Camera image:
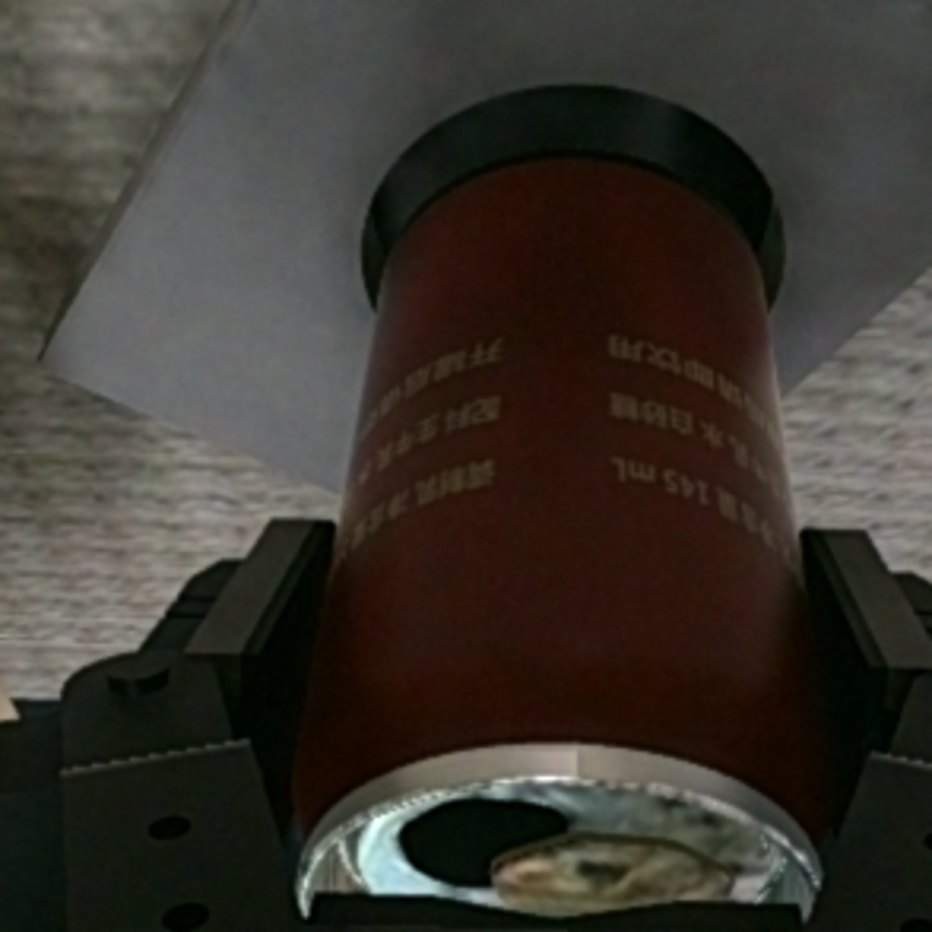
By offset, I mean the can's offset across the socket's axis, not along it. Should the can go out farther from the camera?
No

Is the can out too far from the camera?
Yes

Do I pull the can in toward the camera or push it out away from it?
Pull it in toward the camera, 6 mm.
